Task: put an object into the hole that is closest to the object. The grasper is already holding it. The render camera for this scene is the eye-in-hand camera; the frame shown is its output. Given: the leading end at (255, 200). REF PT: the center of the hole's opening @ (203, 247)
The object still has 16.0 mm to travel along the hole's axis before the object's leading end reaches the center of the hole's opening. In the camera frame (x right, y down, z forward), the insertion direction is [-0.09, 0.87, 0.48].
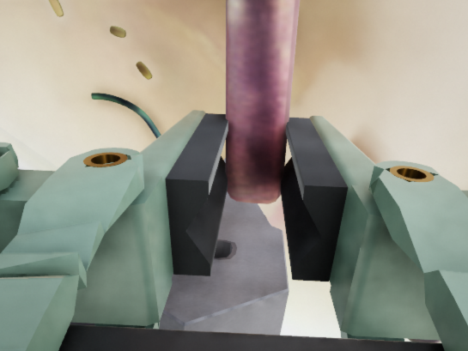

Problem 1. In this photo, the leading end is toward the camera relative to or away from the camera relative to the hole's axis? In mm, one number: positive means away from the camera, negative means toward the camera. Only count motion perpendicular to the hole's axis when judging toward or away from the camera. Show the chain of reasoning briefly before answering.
Leading end at (255, 200), hole at (203, 247)
Gap along the axis ≈ 16.0 mm
Pushed straight in, it lands at (250, 240)
Its miss has a component of 10.9 px away from the camera
Scale that way ≈ 1.72 px/mm
Offset = 10.9 / 1.72 = 6.3 mm
=> 6.3
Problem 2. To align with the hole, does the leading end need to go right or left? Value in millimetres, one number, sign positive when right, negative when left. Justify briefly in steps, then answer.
Leading end at (255, 200), hole at (203, 247)
Gap along the axis ≈ 16.0 mm
Pushed straight in, it lands at (250, 240)
Its miss has a component of 46.0 px right
Scale that way ≈ 2.89 px/mm
Offset = 46.0 / 2.89 = 15.9 mm
=> -15.9
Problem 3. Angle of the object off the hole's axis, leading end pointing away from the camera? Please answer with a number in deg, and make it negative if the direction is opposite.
-1
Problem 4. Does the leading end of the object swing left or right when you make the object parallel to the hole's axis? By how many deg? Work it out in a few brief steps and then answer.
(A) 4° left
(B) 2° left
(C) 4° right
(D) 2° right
Leading end at (255, 200)
50 mm back along its center line: (261, 31)
If it were straight, that would be at (275, 32)
The difference has a component of 13.1 px left
At about 3.83 px/mm, that's 13.1 / 3.83 = 3.4 mm
Its tail end leans asin(3.4 / 50) = 4° that way, so its leading end points right
=> A
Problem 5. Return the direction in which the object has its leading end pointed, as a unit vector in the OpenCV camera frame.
[-0.03, 0.88, 0.47]
